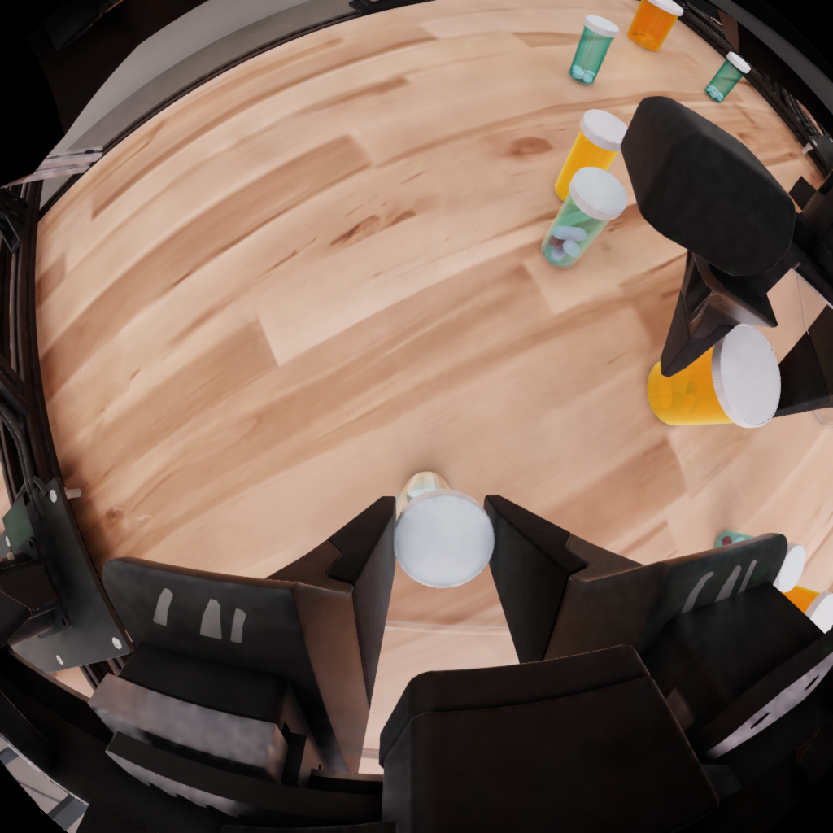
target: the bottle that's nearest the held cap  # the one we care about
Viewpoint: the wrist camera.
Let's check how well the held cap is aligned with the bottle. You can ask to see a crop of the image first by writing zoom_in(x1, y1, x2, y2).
zoom_in(330, 430, 510, 610)
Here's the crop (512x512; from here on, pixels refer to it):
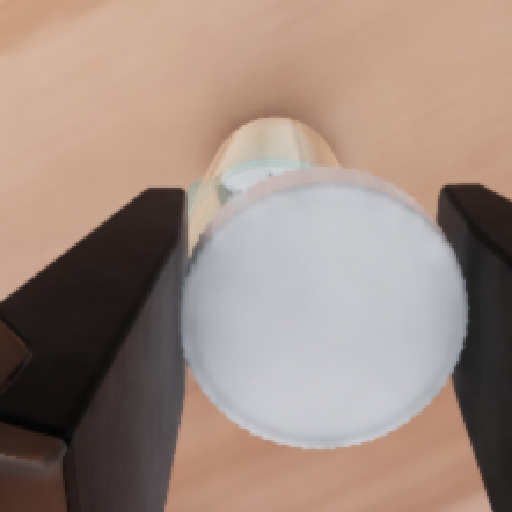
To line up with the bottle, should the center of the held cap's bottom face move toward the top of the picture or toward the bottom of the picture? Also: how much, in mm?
down, 1 mm
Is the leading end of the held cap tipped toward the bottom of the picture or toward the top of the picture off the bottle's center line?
up
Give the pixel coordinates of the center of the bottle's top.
(274, 253)
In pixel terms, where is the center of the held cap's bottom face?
(321, 299)
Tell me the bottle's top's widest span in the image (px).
194 px
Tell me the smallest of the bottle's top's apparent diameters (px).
186 px
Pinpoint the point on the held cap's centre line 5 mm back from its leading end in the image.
(324, 317)
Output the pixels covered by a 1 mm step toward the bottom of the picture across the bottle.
8.3
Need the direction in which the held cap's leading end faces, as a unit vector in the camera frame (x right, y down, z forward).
[0.01, -0.02, 1.00]
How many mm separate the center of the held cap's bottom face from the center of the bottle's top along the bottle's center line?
Hard to tell when looking along the axis: probably 20 to 33 mm. A look from the side would help.
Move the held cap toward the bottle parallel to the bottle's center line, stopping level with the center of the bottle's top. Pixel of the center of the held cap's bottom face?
(312, 247)
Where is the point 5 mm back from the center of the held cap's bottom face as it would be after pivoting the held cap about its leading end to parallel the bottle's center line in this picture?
(323, 312)
